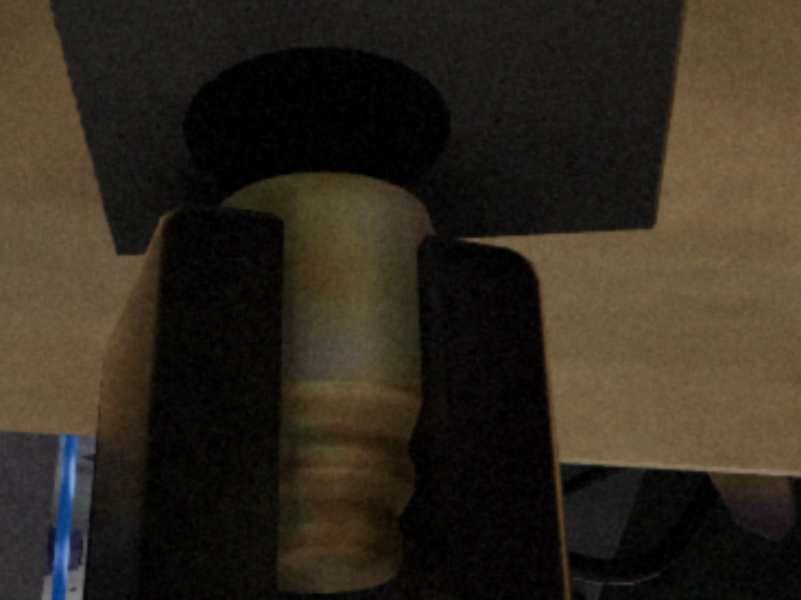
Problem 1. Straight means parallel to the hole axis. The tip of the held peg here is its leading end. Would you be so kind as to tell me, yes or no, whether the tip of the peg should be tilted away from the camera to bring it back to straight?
Yes
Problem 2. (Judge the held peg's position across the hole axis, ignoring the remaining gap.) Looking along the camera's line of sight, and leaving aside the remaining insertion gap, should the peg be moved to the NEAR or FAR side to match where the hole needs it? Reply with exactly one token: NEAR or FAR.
NEAR
